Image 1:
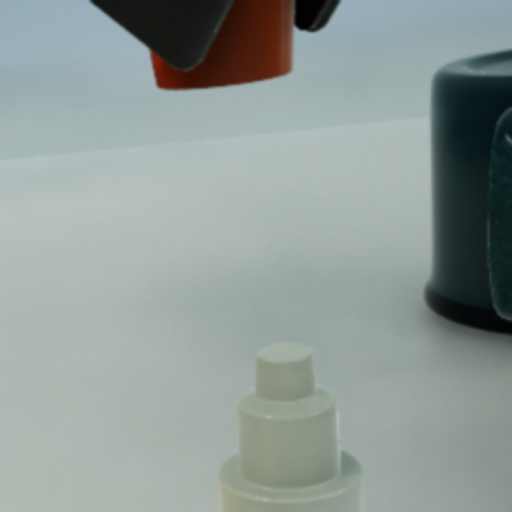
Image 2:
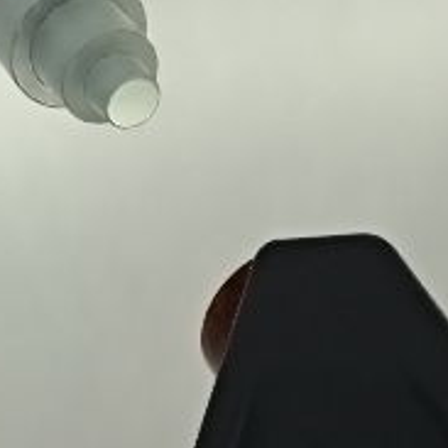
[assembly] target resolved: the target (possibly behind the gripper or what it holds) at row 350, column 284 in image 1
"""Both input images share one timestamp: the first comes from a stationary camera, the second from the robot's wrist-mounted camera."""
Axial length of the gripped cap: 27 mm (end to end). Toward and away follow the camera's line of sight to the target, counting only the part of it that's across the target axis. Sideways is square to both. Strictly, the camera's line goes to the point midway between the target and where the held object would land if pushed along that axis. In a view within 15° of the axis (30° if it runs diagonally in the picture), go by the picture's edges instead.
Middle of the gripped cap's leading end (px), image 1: (223, 79)
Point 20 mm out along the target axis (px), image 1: (274, 185)
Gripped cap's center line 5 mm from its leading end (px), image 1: (220, 34)
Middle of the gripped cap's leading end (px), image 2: (270, 314)
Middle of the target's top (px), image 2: (133, 103)
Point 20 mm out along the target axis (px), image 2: (220, 198)
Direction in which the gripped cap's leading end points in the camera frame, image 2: [-0.49, -0.40, 0.77]
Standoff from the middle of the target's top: 32.5 mm
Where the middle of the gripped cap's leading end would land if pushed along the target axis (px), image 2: (122, 143)
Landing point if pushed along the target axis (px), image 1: (242, 351)

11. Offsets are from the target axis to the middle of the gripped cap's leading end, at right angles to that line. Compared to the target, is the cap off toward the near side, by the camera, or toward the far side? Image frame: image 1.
Toward the far side, 0.7 mm.

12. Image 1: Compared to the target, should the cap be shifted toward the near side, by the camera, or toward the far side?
Toward the near side, 0.7 mm.

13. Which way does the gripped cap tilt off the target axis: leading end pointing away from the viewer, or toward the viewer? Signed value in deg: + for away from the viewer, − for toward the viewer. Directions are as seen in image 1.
-1

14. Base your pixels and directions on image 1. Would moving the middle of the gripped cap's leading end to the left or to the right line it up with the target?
Right
